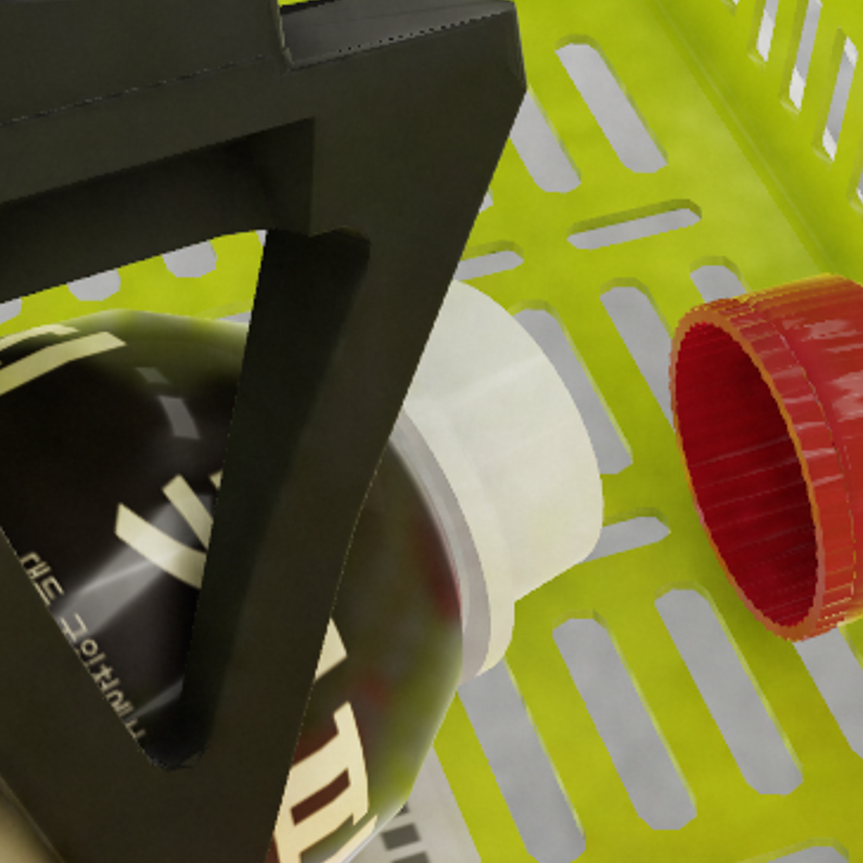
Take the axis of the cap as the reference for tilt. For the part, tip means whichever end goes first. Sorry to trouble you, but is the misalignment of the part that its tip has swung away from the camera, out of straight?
Yes
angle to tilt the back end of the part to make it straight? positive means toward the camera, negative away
-12°
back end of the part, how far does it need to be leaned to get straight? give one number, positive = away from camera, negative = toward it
+12°
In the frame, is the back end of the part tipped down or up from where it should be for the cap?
down
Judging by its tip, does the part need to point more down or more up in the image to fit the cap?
down
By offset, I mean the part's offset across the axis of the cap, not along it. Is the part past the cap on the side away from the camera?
No
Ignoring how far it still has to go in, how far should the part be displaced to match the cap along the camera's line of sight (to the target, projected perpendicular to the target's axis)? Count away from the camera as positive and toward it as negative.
+5.7 mm
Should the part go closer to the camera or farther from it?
Farther
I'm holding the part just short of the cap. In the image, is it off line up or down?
up
